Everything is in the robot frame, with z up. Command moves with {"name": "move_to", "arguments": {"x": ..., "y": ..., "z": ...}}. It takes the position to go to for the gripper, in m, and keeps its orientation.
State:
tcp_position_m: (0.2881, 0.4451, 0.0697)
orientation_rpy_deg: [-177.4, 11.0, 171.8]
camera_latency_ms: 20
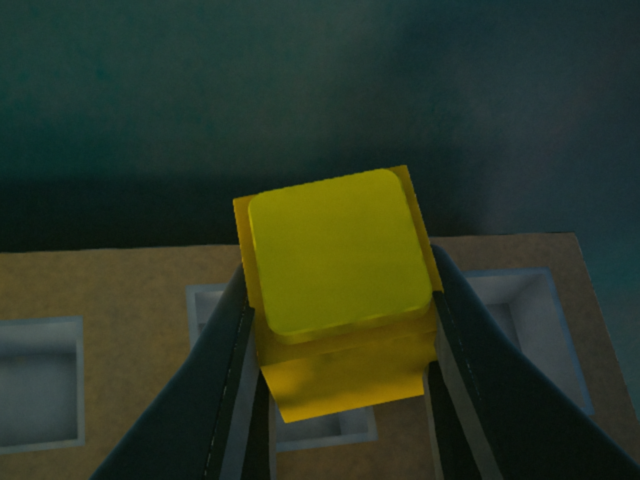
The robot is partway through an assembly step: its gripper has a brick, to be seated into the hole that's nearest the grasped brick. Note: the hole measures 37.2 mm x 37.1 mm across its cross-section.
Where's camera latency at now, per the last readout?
20 ms
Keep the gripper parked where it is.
{"name": "move_to", "arguments": {"x": 0.2881, "y": 0.4451, "z": 0.0697}}
